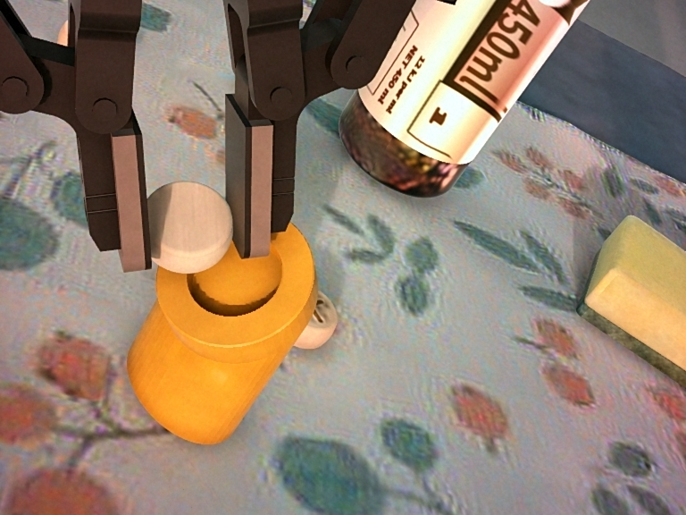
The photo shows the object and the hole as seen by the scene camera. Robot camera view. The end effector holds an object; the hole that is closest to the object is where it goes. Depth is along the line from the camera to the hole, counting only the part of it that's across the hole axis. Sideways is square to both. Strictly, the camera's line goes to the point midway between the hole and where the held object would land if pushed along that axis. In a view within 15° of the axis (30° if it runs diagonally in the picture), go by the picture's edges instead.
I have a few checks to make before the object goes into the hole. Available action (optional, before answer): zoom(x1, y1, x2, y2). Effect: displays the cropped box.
zoom(0, 100, 280, 380)
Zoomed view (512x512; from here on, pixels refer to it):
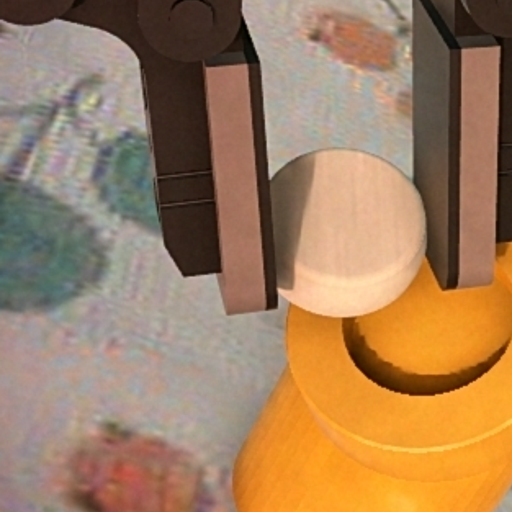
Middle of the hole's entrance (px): (429,316)
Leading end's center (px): (338,250)
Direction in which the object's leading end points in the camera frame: [-0.21, 0.51, 0.84]
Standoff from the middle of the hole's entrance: 6 mm
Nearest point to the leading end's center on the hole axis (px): (423,297)
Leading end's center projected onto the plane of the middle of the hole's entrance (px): (347,269)

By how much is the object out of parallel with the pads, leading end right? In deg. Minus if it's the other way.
-1

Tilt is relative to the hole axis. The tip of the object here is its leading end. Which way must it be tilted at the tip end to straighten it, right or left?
right

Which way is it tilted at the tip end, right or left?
left

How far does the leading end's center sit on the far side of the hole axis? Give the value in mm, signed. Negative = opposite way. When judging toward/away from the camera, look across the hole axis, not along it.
12

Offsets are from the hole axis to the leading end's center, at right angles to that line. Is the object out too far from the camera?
Yes
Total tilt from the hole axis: 16°
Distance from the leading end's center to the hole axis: 15 mm
